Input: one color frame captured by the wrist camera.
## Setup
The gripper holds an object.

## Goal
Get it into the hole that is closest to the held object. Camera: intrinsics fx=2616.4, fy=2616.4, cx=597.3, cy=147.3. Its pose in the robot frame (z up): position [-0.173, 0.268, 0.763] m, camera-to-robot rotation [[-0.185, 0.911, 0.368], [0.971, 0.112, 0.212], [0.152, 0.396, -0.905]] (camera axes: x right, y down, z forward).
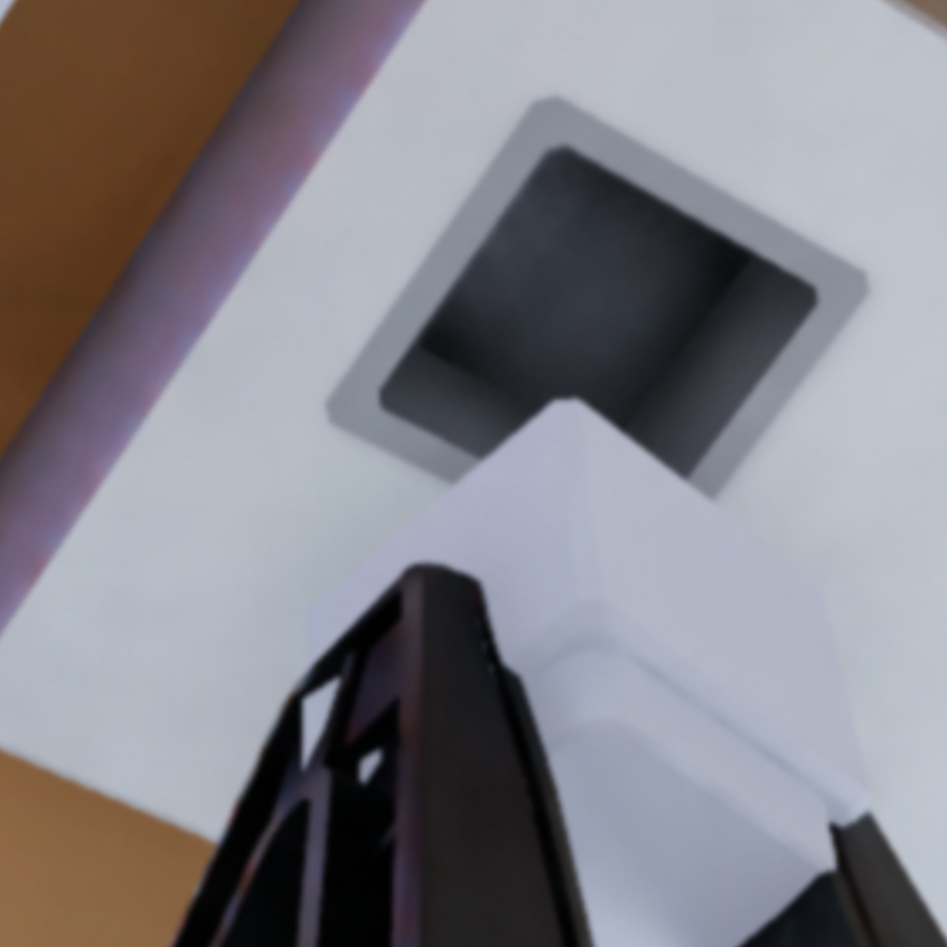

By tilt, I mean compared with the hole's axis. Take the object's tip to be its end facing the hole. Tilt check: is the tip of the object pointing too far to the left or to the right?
right
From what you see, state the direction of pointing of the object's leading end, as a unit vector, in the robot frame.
[-0.15, 0.04, -0.99]
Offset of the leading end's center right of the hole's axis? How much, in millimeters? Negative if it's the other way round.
-6
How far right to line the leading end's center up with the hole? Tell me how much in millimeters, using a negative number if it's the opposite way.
6
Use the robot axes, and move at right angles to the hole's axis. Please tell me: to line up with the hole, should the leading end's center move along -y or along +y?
+y
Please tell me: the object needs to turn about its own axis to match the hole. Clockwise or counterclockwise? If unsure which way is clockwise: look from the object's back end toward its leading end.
counterclockwise
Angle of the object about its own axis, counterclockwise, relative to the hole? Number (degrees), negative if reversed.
-10
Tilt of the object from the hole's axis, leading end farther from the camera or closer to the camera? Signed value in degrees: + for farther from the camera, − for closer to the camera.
-7
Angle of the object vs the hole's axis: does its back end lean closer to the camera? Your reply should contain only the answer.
no
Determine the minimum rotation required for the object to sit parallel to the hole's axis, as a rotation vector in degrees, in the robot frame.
[-2, -9, 0]
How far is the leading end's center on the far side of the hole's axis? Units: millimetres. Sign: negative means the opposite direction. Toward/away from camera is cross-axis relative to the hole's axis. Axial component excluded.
-4
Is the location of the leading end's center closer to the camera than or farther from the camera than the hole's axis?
closer
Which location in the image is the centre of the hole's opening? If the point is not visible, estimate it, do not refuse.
[599, 347]
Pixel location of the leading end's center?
[565, 602]
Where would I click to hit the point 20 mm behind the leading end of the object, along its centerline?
[596, 893]
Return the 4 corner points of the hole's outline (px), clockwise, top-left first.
[554, 138], [825, 292], [640, 541], [370, 403]
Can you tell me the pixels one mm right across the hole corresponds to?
15.5
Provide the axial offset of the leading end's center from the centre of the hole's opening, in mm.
32 mm
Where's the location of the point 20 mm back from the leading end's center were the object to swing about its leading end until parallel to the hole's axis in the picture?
[626, 845]
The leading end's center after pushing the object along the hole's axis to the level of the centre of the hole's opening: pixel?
[493, 322]
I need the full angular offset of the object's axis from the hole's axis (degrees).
9 deg
